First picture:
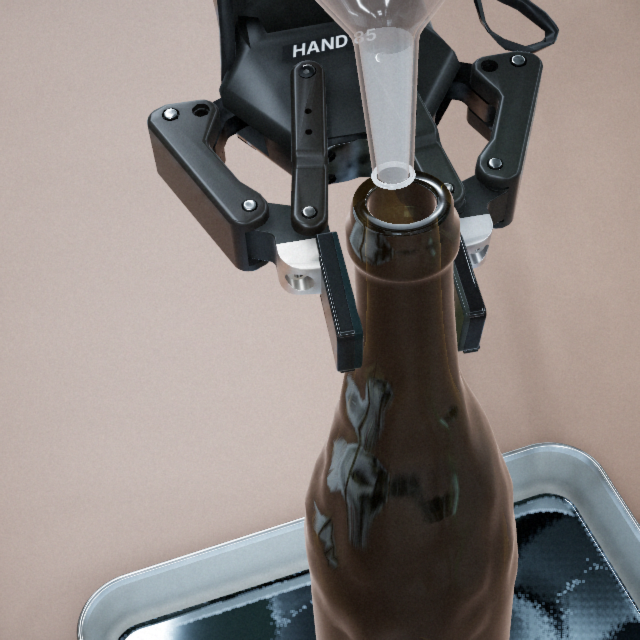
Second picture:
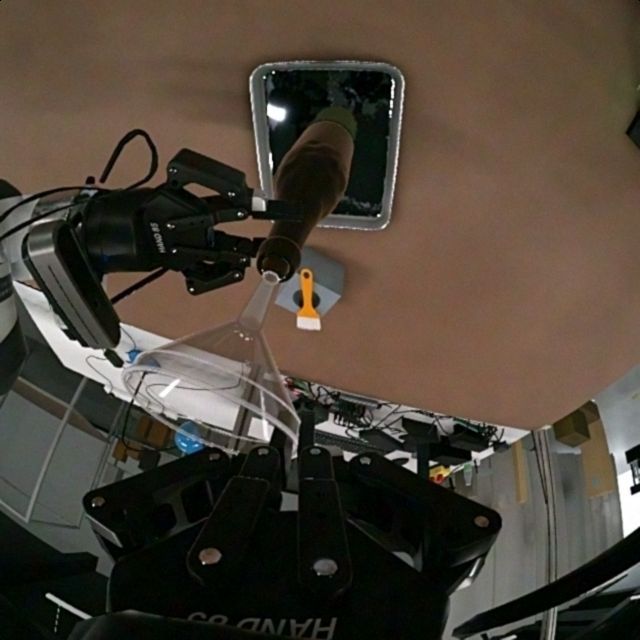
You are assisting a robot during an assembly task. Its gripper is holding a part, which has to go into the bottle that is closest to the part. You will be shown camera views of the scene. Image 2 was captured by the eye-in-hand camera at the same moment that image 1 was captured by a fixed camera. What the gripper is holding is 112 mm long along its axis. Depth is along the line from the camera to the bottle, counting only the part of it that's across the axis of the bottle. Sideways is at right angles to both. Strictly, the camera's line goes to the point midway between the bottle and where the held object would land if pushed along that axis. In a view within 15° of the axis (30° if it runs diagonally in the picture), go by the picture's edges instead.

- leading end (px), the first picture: (393, 177)
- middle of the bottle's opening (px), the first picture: (401, 200)
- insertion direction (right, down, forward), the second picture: [0.14, -0.74, 0.65]
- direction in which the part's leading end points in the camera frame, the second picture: [0.21, -0.74, 0.64]
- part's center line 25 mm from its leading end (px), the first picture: (389, 100)
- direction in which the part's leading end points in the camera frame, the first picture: [0.08, 0.75, 0.66]
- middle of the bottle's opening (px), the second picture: (274, 268)
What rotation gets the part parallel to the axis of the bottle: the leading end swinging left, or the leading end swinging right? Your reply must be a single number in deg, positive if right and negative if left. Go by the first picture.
-1
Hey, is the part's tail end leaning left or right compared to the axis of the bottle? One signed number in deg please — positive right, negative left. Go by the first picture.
-1
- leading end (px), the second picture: (271, 277)
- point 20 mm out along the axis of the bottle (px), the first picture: (400, 142)
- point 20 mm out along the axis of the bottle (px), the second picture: (267, 287)
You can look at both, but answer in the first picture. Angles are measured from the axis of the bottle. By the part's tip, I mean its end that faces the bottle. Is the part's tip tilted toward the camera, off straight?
Yes.
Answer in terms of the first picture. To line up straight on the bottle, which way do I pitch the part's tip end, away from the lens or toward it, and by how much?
Away from the lens, 4°
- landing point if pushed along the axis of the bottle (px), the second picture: (273, 270)
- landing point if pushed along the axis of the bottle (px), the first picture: (393, 199)
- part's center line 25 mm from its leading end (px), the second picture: (259, 302)
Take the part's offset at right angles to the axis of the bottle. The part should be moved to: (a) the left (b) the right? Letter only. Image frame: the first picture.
b
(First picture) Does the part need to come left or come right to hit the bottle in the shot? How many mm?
Right, 2 mm
